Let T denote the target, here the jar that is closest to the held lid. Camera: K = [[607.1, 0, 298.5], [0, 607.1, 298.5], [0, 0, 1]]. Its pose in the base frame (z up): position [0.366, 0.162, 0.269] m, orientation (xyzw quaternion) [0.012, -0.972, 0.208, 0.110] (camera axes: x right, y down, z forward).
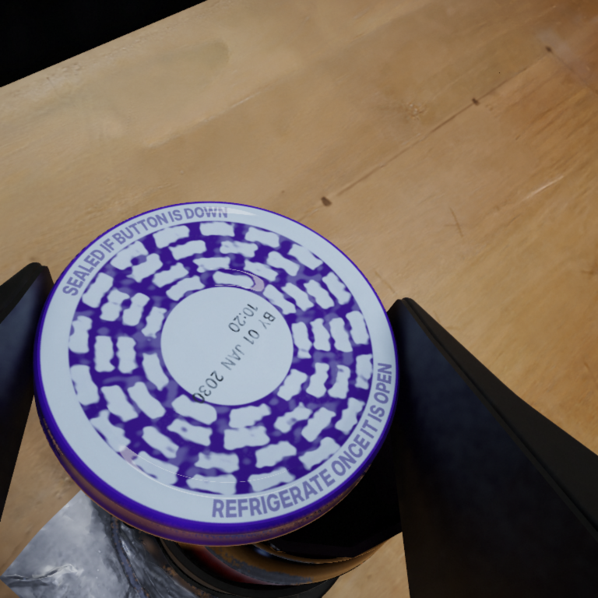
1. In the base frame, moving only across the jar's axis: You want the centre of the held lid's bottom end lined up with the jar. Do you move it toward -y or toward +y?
+y

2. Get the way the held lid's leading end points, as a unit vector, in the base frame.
[0.01, 0.13, -0.99]

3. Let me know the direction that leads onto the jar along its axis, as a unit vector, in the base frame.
[0.00, 0.00, -1.00]

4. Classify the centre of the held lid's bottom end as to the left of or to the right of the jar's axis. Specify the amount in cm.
left, 2.7 cm

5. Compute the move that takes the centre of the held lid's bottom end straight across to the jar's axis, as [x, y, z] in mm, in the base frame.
[-26.4, 4.6, 0.0]

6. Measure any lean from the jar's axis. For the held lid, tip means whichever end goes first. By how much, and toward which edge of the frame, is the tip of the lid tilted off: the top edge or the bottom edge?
7° toward the bottom edge

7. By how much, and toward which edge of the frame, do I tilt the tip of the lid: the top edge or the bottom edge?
7° toward the top edge

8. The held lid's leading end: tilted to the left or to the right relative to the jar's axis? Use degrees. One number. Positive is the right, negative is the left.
0

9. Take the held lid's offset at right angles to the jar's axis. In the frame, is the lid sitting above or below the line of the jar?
Above

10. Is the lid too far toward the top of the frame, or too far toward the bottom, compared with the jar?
Too far toward the top

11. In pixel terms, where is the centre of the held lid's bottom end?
(223, 360)

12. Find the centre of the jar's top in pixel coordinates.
(326, 417)

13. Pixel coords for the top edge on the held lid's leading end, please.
(229, 221)

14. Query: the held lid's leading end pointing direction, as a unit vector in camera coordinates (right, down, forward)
[-0.22, 0.52, 0.83]

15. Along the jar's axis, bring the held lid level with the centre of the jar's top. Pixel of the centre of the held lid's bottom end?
(212, 393)
